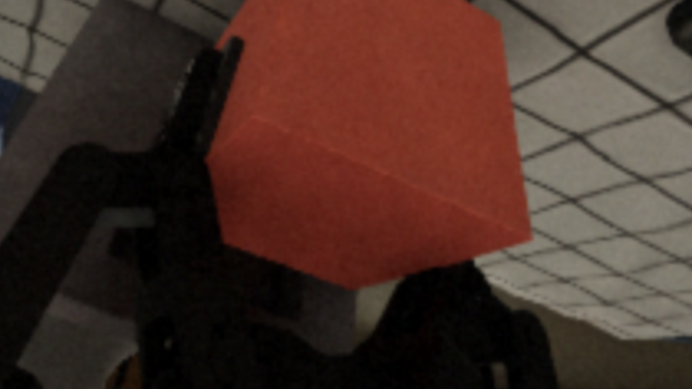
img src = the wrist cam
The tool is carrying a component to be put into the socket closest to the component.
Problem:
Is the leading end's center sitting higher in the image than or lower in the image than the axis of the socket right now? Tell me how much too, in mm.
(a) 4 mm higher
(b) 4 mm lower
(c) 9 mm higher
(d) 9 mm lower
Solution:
a

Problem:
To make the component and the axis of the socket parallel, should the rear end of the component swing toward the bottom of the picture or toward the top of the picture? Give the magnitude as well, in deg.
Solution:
Down, 1 degree

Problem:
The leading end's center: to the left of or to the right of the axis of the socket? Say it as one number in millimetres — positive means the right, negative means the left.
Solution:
5

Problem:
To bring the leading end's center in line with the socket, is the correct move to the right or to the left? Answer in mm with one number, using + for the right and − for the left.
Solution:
-5

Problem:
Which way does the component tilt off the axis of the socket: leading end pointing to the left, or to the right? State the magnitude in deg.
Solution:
Left, 1 degree

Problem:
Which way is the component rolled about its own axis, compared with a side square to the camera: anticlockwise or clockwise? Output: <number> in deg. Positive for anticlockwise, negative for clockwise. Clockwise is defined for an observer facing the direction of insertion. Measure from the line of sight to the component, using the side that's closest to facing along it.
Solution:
34

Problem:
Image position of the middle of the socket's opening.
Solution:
(235, 191)

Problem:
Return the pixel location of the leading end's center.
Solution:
(278, 158)

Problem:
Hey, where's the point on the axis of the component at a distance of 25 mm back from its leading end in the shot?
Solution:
(315, 128)

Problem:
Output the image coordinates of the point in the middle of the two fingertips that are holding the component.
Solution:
(332, 106)

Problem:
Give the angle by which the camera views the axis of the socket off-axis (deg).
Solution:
28 degrees

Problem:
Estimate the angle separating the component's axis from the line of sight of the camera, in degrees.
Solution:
35 degrees

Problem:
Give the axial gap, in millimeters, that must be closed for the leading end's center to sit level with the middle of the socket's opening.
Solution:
Hard to tell at this size: roughly 13 to 34 mm. A closer look would help.

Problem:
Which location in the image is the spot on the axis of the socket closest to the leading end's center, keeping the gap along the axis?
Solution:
(265, 167)

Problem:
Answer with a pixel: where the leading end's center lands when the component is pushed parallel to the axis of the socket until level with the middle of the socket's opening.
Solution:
(247, 182)
